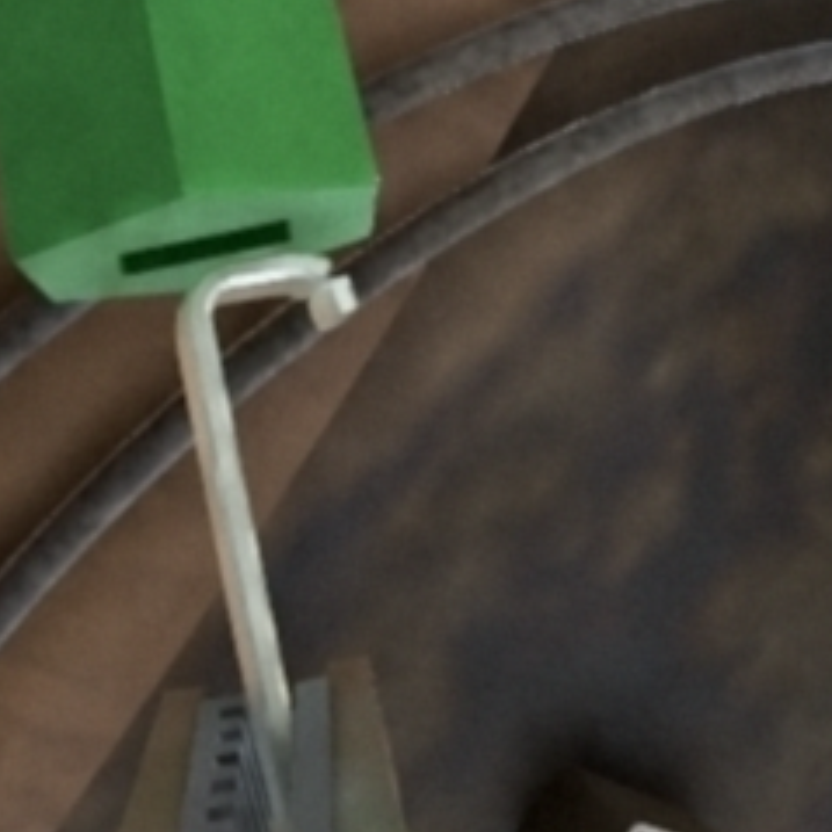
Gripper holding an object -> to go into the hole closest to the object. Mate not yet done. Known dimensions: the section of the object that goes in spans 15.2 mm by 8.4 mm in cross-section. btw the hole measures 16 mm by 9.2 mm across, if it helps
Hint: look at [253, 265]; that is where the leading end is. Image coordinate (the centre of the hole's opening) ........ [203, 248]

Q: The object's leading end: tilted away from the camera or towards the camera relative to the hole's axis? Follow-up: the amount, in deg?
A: towards, 1°
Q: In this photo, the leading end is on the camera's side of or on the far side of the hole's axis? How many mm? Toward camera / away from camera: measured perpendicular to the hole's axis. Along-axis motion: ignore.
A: far side, 0.4 mm
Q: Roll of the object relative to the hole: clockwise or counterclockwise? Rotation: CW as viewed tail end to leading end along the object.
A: clockwise
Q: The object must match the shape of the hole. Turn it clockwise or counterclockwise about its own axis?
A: counterclockwise
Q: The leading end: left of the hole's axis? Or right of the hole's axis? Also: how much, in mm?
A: right, 4.1 mm
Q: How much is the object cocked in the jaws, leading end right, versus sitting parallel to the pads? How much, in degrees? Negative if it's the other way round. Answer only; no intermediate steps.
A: -1
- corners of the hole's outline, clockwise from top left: [107, 255], [290, 217], [292, 241], [122, 277]
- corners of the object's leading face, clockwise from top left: [191, 265], [328, 243], [310, 265], [181, 286]
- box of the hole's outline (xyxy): [107, 217, 292, 277]
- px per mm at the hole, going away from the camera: 2.6
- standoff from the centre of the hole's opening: 2.3 mm
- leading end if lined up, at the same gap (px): [208, 273]
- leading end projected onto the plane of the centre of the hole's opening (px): [248, 240]
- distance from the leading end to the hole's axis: 4.1 mm
